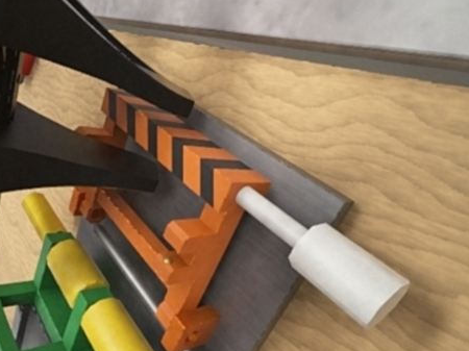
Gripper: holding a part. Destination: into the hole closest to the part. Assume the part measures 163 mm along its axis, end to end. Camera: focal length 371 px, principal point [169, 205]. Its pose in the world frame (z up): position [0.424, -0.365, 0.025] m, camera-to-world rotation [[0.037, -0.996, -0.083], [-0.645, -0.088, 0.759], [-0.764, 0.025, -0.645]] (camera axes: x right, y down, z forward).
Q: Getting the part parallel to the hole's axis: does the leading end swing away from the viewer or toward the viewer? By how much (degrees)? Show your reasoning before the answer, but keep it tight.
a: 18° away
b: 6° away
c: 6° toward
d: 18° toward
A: If it were straight, the part would be seen about 45° from end-on
It's seen about 51° from end-on
Its back end leans 51 - 45 = 6° away from the viewer, so its leading end points toward the viewer
Answer: b
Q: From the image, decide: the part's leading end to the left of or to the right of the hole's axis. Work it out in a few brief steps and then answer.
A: Leading end at [94, 223], hole at [97, 214]
Gap along the axis ≈ 4.9 mm
Pushed straight in, it lands at [90, 218]
Its miss has a component of 8.0 px to the left
Scale that way ≈ 1.82 px/mm
Offset = 8.0 / 1.82 = 4.4 mm
Answer: Left
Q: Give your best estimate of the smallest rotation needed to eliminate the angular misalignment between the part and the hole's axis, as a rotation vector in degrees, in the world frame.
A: [-3, 2, 5]
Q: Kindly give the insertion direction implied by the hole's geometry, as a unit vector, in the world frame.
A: [0.46, 0.89, 0.00]
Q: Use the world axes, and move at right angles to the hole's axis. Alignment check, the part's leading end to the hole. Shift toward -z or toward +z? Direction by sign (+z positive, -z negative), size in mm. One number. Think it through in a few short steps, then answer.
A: Move to the right ≈ 4.4 mm, along [0.61, -0.32, -0.73]
Move away from the viewer ≈ 0.4 mm, along [-0.65, 0.34, -0.69]
z: 4.4 × -0.73 + 0.4 × -0.69 = -3.5 mm
Answer: -3.5
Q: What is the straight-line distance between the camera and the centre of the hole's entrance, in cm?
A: 21.1 cm
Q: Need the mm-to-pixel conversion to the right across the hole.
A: 1.8
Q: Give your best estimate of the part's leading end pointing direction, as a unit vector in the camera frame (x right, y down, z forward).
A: [-0.57, -0.61, 0.55]
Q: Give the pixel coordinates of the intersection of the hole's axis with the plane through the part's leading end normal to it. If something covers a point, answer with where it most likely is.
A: [101, 219]
